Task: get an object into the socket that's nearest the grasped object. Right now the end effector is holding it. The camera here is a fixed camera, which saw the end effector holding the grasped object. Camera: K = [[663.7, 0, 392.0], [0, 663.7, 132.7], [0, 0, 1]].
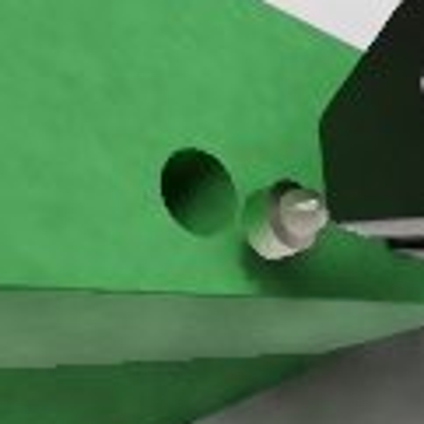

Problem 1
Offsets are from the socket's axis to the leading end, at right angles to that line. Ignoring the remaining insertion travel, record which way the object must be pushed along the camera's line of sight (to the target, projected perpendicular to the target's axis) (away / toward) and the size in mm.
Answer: Toward, 3 mm

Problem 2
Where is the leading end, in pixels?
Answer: [269, 223]

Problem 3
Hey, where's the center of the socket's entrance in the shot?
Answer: [200, 191]

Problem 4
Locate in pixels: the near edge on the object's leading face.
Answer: [245, 235]

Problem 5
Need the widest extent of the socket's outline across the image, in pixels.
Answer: 93 px

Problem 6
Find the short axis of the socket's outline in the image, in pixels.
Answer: 71 px

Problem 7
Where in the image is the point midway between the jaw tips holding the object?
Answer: [363, 182]

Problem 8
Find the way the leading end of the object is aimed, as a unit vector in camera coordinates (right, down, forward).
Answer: [-0.79, 0.31, 0.52]

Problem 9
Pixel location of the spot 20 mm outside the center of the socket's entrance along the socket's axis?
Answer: [323, 130]

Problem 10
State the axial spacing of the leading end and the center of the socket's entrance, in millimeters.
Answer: 5 mm

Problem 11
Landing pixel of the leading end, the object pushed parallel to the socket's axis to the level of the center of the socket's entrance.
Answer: [238, 236]

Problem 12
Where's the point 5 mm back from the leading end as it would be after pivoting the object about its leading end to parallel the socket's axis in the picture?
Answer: [299, 210]
